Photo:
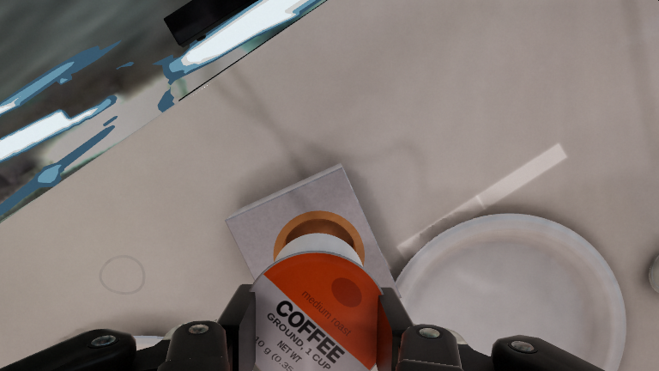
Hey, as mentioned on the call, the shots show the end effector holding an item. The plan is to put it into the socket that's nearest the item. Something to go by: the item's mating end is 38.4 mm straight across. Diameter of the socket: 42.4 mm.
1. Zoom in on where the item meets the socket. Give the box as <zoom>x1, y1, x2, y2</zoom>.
<zoom>220, 141, 450, 371</zoom>
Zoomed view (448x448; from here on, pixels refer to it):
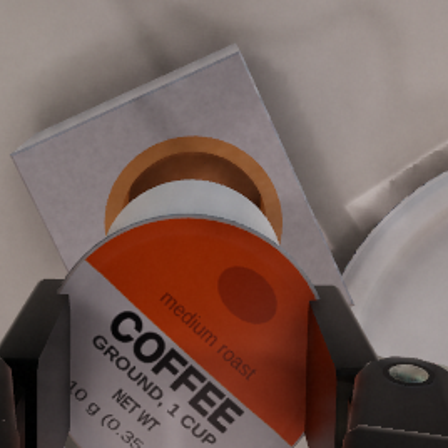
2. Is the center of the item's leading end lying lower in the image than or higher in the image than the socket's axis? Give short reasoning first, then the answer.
Leading end at (191, 267), socket at (193, 223)
Gap along the axis ≈ 64.5 mm
Pushed straight in, it lands at (195, 194)
Its miss has a component of 29.1 px up in the image
Scale that way ≈ 3.39 px/mm
Offset = 29.1 / 3.39 = 8.6 mm
=> higher
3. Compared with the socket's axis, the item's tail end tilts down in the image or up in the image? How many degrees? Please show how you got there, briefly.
Leading end at (191, 267)
30 mm back along its center line: (188, 320)
If it were straight, that would be at (188, 323)
The difference has a component of 2.9 px up in the image
At about 5.5 px/mm, that's 2.9 / 5.5 = 0.5 mm
Its tail end leans asin(0.5 / 30) = 1° that way, so its leading end points down in the image
=> up, 1 degree
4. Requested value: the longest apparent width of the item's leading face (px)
181 px
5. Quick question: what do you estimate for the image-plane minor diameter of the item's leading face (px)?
176 px
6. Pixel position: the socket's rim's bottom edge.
(193, 294)
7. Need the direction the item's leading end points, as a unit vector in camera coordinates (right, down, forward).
[-0.01, -0.09, 1.00]
